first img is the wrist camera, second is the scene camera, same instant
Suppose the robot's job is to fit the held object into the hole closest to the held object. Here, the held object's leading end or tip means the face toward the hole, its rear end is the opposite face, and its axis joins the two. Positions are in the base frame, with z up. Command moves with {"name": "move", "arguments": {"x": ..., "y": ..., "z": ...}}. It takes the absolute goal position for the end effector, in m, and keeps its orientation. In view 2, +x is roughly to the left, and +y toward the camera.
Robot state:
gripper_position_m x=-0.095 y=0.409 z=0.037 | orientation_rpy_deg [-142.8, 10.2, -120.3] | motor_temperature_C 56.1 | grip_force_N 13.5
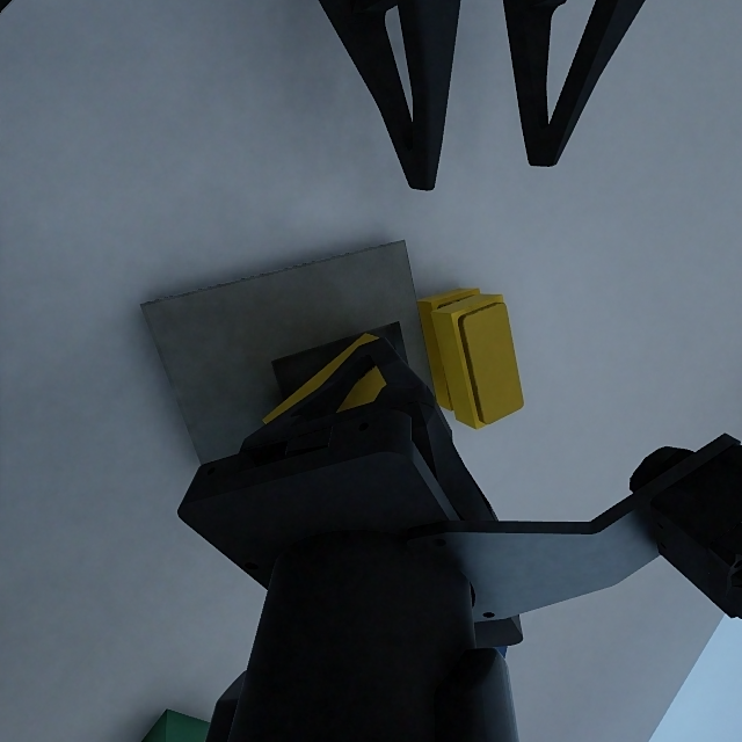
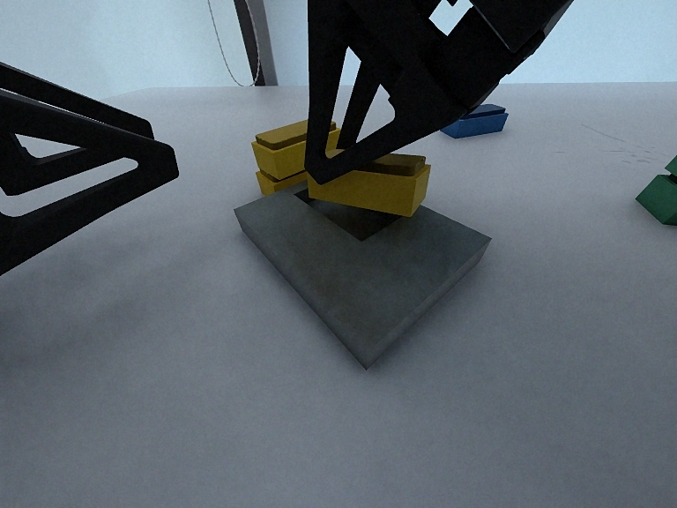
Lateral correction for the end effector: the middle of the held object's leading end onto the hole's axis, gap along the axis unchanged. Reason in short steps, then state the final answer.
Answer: Now at x=-0.095 y=0.409 z=0.037
Move by x=0.013 y=-0.005 z=0.000
x: -0.095 + 0.013 = -0.082
y: 0.409 - 0.005 = 0.404
z: 0.037 + 0.000 = 0.037
Final answer: {"name": "move", "arguments": {"x": -0.082, "y": 0.404, "z": 0.037}}
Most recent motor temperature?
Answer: 56.1 C
